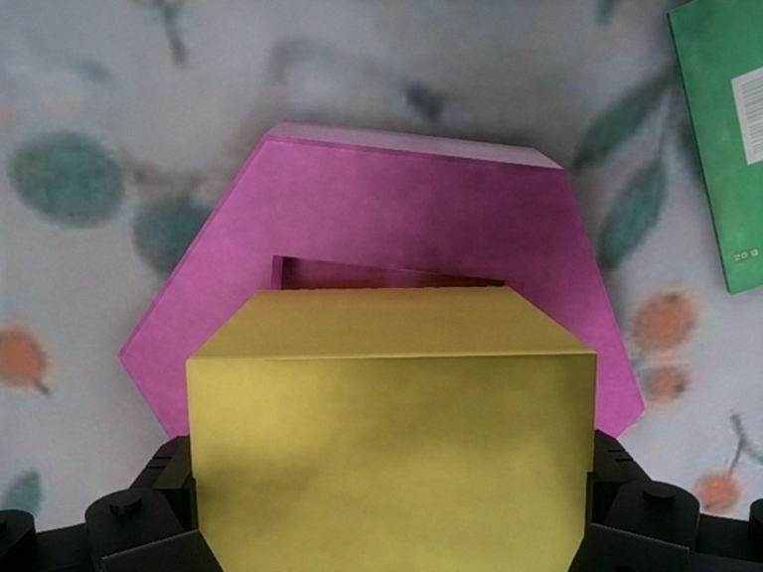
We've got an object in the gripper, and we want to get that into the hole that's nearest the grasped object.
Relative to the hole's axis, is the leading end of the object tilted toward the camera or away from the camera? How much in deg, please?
Away, 11°

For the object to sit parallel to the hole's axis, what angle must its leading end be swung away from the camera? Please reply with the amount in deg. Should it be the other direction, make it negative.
-11

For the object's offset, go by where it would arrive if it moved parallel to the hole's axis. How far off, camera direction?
3.9 mm too far from the camera.

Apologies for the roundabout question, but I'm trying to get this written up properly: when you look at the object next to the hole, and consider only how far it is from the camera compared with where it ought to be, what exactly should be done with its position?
Move it closer to the camera

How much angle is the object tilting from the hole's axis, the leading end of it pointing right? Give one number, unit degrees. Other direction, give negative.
0

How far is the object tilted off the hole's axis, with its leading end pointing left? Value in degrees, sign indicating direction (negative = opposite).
0

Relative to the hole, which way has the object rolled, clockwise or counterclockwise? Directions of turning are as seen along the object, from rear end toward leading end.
Counterclockwise

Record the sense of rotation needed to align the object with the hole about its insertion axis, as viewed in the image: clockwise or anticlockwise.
clockwise

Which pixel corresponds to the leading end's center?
(386, 412)

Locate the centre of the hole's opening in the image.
(385, 384)

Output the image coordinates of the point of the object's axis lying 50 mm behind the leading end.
(389, 498)

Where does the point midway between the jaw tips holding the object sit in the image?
(388, 450)

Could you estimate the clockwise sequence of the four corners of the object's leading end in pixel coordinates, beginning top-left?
(257, 290), (511, 286), (507, 527), (269, 531)

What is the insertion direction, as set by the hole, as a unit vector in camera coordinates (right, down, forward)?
[0.00, -0.35, 0.94]

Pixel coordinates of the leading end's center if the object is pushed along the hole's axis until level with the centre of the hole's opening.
(386, 395)

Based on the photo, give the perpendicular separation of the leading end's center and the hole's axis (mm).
3.9 mm
